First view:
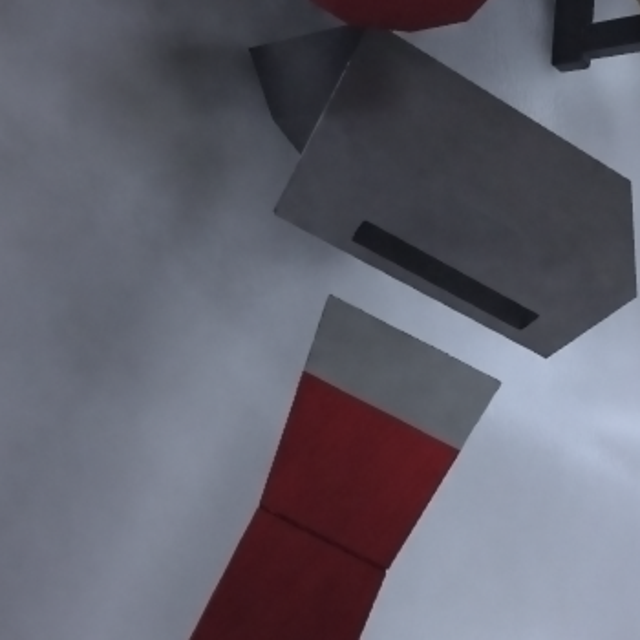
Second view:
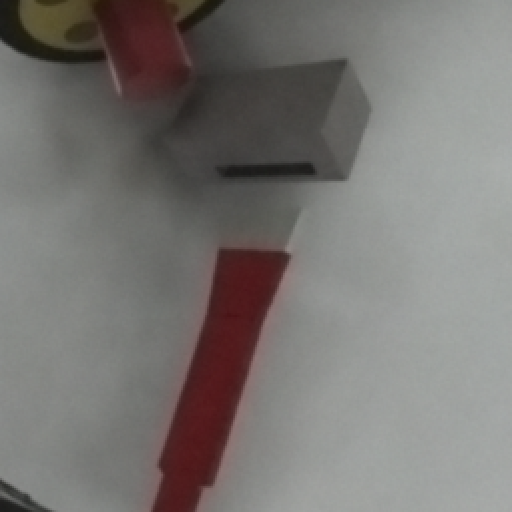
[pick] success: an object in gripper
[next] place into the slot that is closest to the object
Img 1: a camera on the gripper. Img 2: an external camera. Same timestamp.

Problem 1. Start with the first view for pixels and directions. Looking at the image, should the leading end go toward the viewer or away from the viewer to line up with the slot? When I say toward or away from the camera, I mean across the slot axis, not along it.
Toward
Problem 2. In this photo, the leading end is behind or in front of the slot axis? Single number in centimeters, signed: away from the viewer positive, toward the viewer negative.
+0.6
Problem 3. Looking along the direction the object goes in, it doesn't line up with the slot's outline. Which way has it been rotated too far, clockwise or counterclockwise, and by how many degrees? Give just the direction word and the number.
counterclockwise 10.4
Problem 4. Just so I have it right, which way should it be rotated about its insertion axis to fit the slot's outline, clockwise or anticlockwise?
Clockwise
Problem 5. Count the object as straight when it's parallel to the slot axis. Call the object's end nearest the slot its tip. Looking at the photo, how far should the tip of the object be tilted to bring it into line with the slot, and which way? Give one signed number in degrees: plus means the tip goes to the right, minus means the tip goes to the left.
-10.8°
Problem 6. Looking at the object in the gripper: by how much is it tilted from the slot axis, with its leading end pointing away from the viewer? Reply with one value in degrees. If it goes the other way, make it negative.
-13.4
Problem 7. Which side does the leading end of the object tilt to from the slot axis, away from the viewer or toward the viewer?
Toward
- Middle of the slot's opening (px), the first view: (446, 278)
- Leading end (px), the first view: (413, 340)
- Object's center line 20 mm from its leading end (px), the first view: (355, 466)
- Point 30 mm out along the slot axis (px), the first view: (407, 464)
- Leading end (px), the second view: (266, 209)
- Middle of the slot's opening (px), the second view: (264, 170)
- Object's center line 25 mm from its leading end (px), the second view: (239, 298)
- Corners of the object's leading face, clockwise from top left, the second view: (225, 206), (303, 206), (310, 211), (233, 211)
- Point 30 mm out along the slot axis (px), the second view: (223, 263)
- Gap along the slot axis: 0.7 cm
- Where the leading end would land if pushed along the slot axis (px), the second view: (275, 187)
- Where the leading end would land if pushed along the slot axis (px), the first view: (422, 302)
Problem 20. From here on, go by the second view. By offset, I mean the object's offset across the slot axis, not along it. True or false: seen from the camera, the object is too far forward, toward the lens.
False
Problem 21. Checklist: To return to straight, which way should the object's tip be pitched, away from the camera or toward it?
The tip should be pitched 16.0° away from the camera.
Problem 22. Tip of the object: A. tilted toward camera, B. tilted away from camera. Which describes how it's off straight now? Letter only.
A
